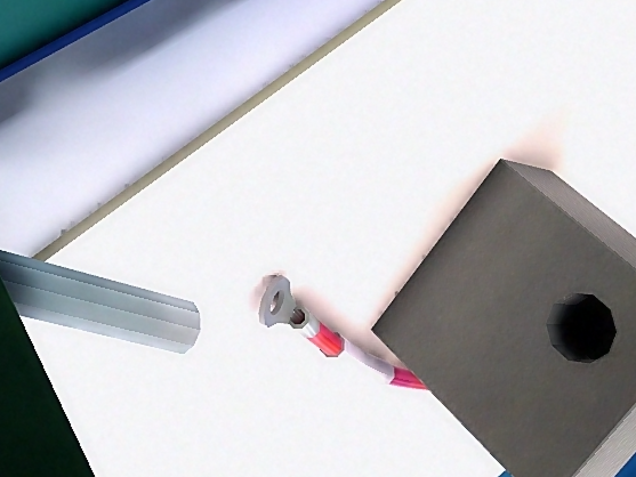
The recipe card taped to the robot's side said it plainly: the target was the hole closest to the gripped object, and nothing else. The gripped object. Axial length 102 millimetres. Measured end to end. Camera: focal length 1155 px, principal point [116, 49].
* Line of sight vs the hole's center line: 21°
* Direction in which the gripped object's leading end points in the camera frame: [0.80, 0.32, 0.51]
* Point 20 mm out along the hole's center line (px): [530, 327]
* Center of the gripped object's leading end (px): [190, 329]
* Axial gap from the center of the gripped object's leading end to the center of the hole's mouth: 101.9 mm
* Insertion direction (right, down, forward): [0.67, 0.17, 0.72]
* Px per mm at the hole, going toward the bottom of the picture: 6.3
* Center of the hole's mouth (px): [580, 327]
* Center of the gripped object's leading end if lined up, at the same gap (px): [194, 328]
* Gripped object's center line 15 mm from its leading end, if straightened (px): [89, 329]
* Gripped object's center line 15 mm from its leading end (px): [70, 298]
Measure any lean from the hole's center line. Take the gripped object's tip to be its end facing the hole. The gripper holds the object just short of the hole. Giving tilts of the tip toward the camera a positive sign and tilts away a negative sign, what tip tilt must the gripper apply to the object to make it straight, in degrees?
-12°
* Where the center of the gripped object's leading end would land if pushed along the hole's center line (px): [577, 327]
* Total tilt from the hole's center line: 16°
